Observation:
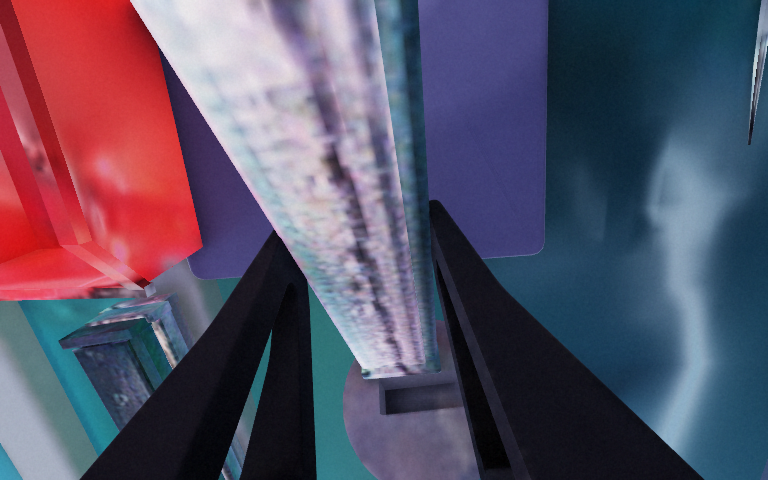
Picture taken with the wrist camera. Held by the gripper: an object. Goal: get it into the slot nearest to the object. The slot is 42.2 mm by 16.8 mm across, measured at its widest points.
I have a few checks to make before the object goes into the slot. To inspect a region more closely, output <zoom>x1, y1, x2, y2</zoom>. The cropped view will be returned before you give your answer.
<zoom>110, 80, 510, 480</zoom>
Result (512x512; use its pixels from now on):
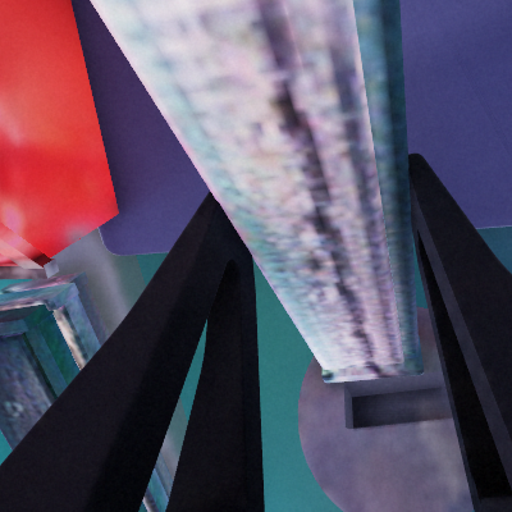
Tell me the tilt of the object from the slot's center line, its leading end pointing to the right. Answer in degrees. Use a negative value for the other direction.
-1
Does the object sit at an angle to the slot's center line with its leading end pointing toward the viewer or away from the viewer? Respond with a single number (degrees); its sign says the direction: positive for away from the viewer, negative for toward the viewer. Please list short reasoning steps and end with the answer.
If it were straight, the object would be seen about 22° from end-on
It's seen about 19° from end-on
Its rear end leans 22 - 19 = 3° toward the viewer, so its leading end points away from the viewer
Answer: 3
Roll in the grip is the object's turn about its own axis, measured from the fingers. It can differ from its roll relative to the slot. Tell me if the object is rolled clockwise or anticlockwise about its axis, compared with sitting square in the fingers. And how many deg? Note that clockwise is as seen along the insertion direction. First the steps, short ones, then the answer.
Across its leading end, its midline runs from (324, 365) to (421, 357)
Square in the fingers, that would run from (324, 367) to (421, 355)
So it's rolled about 2° clockwise
Answer: Clockwise, 2°
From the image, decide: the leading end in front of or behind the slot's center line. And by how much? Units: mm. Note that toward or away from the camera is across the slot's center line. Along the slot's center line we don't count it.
Behind, 16.5 mm
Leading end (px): (372, 361)
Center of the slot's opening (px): (398, 399)
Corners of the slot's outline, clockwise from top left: (343, 382), (449, 370), (460, 417), (345, 429)
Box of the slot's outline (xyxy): [343, 370, 460, 429]
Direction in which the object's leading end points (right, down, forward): [0.15, 0.63, 0.76]
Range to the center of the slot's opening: 17.1 cm
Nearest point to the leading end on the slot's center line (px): (398, 398)
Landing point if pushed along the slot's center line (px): (373, 362)
